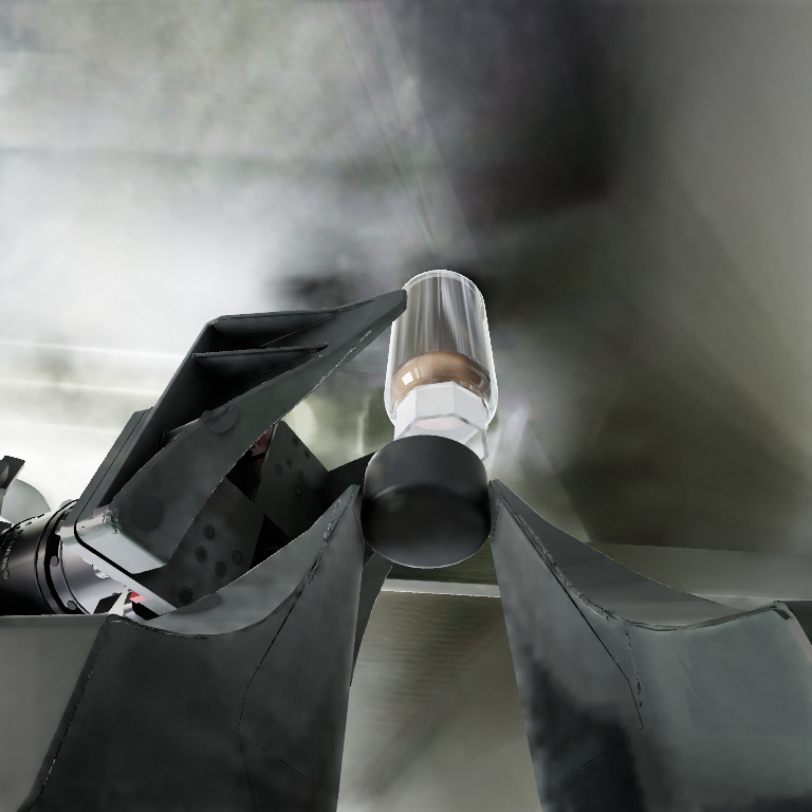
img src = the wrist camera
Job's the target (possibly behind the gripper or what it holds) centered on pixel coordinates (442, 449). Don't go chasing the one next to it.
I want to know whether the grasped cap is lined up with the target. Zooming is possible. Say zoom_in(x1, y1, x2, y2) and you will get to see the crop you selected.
zoom_in(330, 370, 530, 570)
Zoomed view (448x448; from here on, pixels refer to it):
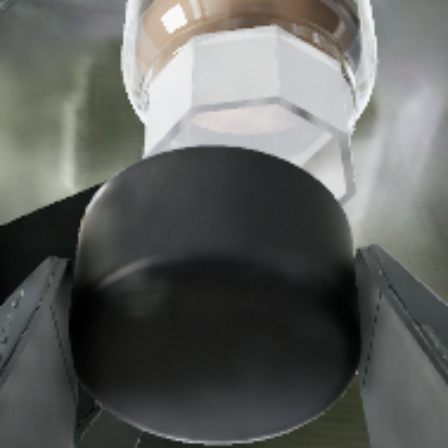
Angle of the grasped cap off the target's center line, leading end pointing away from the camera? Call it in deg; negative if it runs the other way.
3
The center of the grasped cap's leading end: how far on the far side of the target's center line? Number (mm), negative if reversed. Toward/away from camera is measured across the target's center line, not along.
-0.3
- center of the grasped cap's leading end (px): [215, 246]
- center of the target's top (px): [251, 177]
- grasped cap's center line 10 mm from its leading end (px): [214, 302]
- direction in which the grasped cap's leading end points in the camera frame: [0.05, -0.61, 0.79]
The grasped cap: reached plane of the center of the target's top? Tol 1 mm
no
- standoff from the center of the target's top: 13.4 mm
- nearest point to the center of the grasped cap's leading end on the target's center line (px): [253, 248]
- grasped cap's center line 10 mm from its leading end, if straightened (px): [214, 305]
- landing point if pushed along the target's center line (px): [216, 175]
